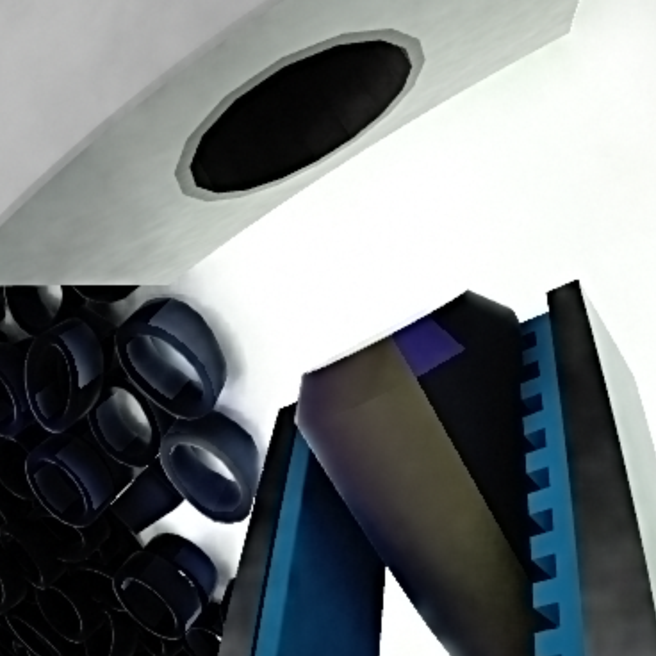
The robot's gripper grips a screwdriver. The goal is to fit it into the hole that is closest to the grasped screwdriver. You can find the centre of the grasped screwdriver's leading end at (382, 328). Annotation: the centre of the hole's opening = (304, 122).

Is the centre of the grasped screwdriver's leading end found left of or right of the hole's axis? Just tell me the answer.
left
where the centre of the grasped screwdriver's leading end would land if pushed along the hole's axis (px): (264, 132)

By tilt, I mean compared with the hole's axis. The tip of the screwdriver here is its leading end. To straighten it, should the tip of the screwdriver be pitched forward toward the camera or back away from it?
The tip should be pitched back away from the camera.

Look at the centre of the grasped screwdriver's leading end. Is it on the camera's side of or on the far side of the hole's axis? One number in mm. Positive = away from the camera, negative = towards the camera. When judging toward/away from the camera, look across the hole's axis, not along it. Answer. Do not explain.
-3.9

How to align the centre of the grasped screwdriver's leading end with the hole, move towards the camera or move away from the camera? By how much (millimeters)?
away, 3.9 mm
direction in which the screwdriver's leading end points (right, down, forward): [-0.48, -0.87, -0.15]
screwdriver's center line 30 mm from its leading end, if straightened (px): (525, 563)
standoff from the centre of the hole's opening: 25.1 mm
